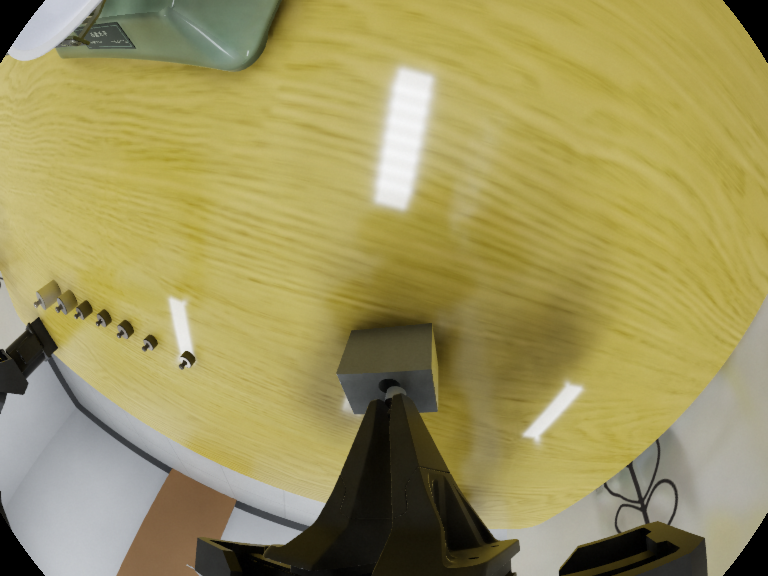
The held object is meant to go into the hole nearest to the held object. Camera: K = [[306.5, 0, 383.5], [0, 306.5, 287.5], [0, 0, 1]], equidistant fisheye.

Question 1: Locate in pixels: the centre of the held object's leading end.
(396, 391)

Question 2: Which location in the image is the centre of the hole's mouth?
(389, 386)

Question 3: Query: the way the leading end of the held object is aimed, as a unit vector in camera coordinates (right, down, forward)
[0.18, -0.50, 0.85]

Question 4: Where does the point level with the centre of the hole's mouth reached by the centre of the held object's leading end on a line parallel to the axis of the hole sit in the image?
(397, 388)

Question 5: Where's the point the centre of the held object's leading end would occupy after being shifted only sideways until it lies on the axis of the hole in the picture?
(389, 389)

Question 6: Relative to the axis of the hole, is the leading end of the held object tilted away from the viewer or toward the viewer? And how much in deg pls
1.4 degrees toward
